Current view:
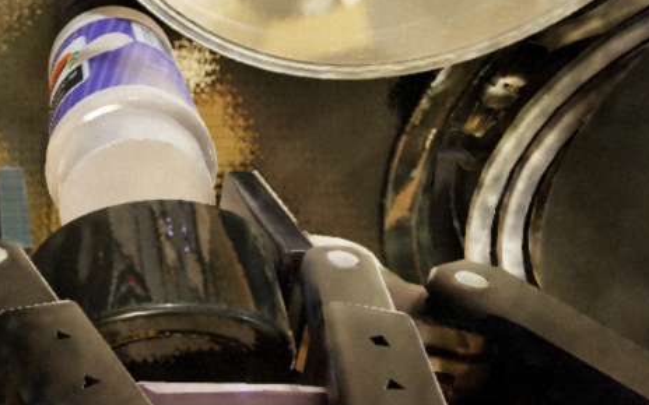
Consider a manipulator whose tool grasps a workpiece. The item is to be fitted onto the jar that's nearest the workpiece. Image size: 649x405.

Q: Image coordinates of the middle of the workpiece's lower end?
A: (147,272)

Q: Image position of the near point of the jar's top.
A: (124,139)

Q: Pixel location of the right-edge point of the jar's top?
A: (216,196)

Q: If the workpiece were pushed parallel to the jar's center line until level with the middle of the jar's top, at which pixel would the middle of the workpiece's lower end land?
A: (128,164)

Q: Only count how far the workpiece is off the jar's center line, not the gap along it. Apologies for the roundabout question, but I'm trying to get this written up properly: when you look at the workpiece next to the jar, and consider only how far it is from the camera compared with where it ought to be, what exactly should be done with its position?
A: Move it farther from the camera

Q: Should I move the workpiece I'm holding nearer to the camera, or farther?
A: I should move it farther.

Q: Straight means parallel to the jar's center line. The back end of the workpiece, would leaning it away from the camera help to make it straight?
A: No

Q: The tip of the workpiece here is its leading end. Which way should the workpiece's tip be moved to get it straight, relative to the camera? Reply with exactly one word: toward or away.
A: away

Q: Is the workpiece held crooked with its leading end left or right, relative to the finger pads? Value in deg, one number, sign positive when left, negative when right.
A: 0
